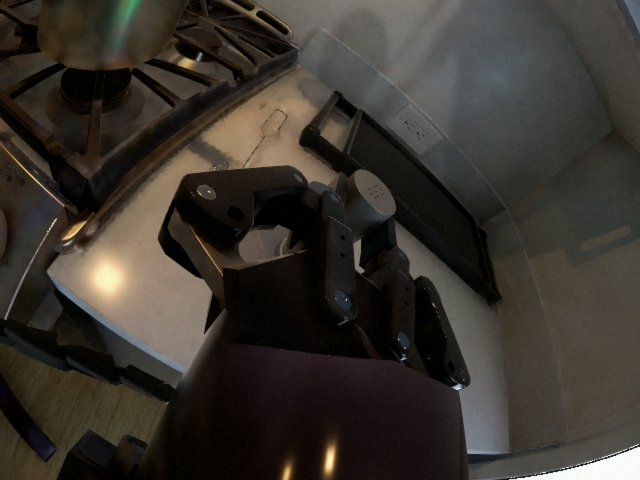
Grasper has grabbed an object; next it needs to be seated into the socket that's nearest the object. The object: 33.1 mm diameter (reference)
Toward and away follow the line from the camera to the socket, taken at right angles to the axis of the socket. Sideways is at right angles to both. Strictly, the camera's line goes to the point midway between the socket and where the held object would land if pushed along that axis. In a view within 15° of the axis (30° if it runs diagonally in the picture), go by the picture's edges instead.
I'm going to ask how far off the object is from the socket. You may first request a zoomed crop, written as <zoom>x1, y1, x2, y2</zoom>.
<zoom>230, 160, 390, 320</zoom>
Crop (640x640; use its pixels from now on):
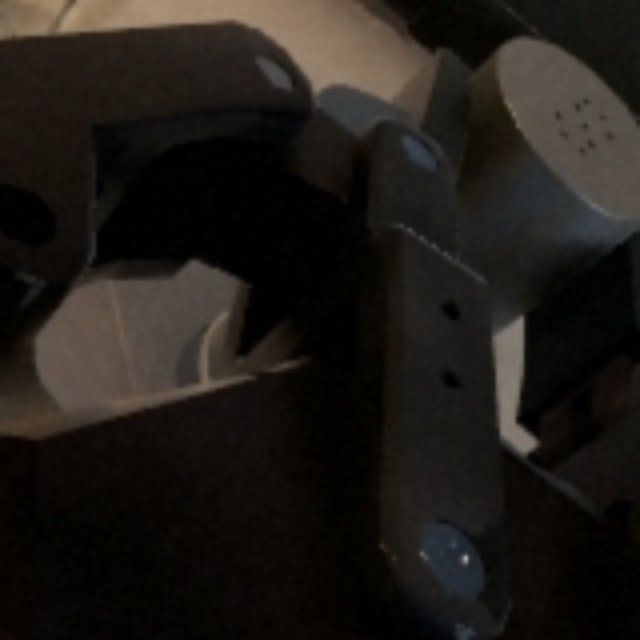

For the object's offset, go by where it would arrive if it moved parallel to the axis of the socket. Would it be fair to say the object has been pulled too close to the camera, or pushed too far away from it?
pulled

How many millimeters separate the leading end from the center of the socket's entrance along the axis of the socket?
10 mm

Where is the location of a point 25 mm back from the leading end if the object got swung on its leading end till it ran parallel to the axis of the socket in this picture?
[355, 321]

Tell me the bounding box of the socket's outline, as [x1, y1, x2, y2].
[175, 319, 336, 486]

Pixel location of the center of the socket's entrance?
[258, 400]

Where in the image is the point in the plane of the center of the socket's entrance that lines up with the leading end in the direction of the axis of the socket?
[250, 410]

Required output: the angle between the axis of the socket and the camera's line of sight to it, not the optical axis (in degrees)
42

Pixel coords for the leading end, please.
[276, 387]

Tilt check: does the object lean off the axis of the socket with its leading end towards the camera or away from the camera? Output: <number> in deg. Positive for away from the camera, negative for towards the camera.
-1

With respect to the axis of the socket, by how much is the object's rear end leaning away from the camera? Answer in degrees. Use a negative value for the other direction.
+1
